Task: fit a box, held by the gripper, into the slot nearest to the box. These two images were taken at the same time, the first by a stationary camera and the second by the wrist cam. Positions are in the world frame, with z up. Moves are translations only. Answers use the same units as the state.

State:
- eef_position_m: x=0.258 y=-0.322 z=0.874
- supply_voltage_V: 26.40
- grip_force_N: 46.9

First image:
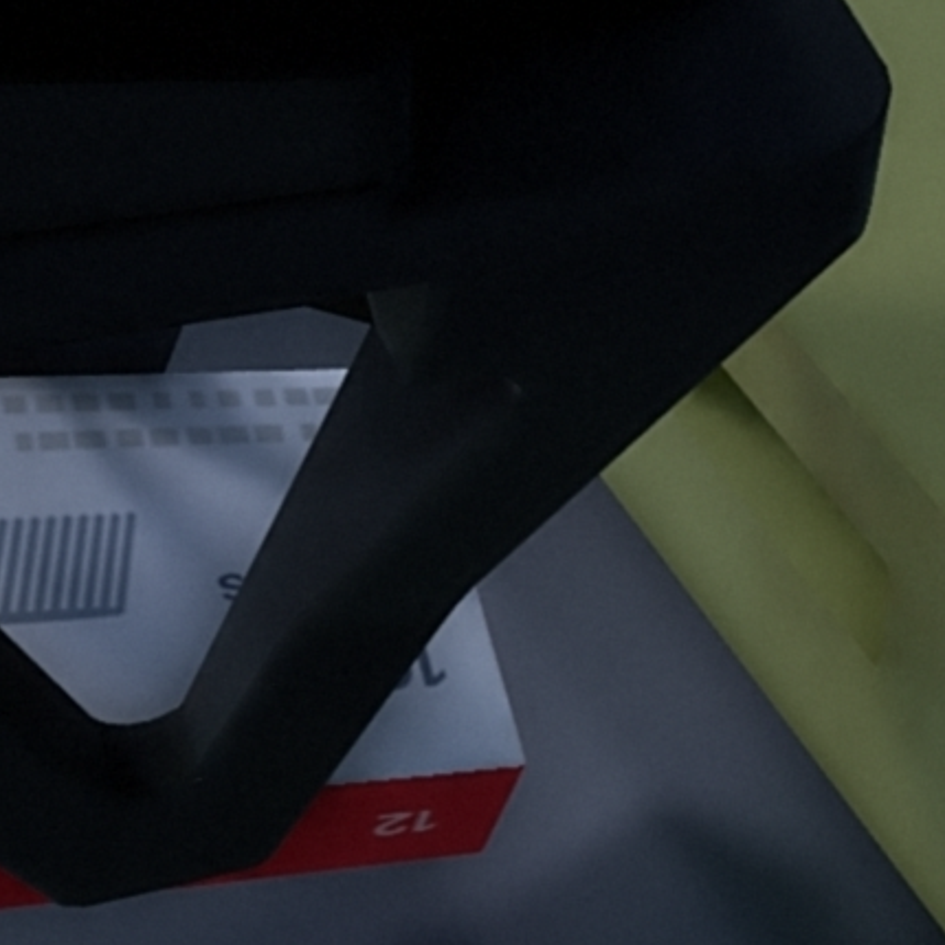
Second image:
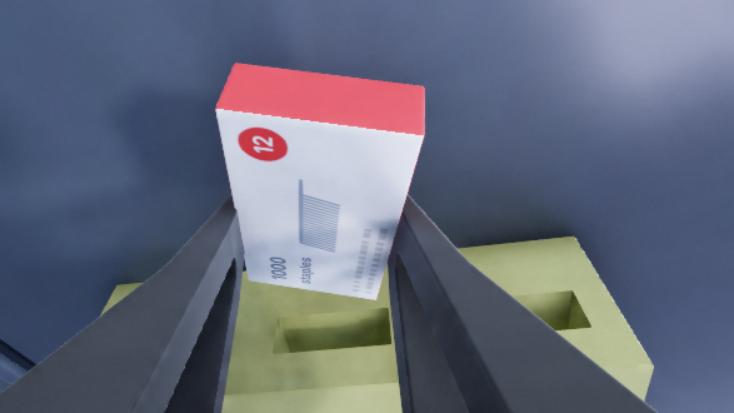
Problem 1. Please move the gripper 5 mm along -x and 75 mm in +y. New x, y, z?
x=0.253 y=-0.247 z=0.874
